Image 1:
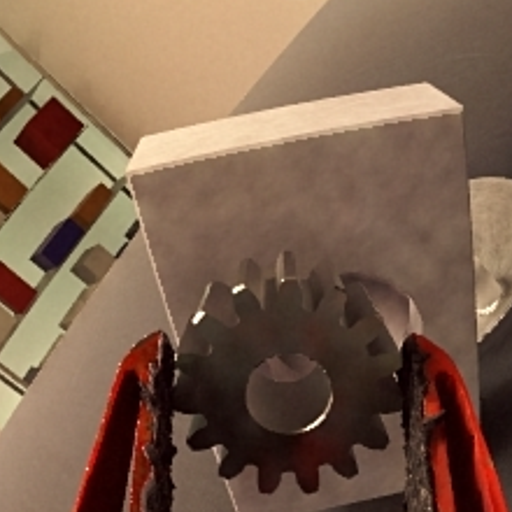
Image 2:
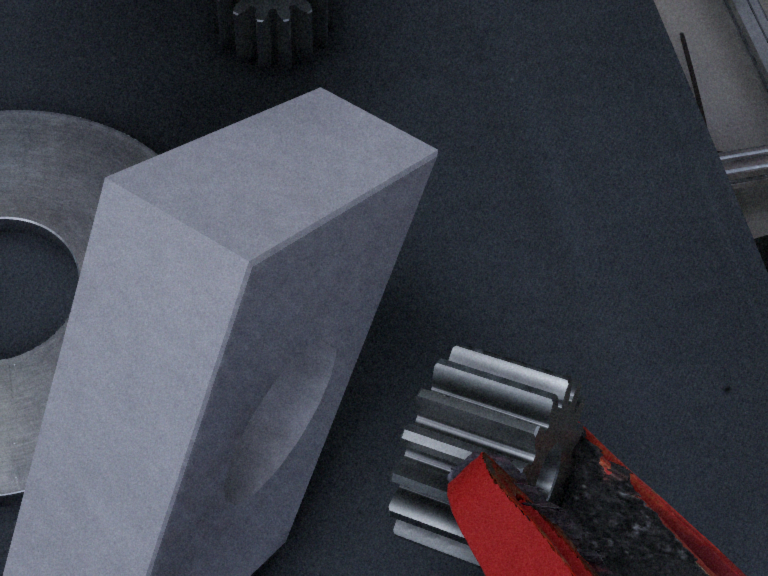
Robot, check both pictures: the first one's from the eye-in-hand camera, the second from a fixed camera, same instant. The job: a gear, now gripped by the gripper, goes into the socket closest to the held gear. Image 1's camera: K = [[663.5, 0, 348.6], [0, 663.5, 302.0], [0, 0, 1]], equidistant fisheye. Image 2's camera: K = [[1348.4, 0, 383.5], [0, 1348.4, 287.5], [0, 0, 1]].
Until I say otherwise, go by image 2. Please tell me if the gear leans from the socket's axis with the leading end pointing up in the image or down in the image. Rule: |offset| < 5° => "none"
down
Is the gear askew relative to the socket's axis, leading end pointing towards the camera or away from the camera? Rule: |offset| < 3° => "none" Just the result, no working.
away
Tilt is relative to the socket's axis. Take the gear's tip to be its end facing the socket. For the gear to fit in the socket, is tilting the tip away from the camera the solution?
No
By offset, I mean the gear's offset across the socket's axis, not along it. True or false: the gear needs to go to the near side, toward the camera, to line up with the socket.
False
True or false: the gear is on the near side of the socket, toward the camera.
True
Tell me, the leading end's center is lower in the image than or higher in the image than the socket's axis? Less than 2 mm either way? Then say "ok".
higher
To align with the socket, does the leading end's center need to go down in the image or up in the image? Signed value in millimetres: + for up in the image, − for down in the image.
-13.4
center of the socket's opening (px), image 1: (345, 344)
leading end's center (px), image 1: (285, 349)
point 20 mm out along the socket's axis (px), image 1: (357, 385)
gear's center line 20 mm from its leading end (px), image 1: (287, 384)
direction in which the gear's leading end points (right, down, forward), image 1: [-0.11, -0.26, 0.96]
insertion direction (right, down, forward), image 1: [-0.17, -0.48, 0.86]
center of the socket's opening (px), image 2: (282, 420)
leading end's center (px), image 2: (434, 441)
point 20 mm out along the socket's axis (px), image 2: (353, 464)
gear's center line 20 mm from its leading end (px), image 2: (524, 472)
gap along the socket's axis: 38.2 mm
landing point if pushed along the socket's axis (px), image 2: (282, 350)
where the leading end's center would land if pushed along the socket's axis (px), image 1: (273, 269)
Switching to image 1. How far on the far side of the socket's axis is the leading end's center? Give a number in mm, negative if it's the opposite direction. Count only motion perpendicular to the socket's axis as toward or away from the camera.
-28.2
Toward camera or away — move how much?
28.2 mm away from the camera.
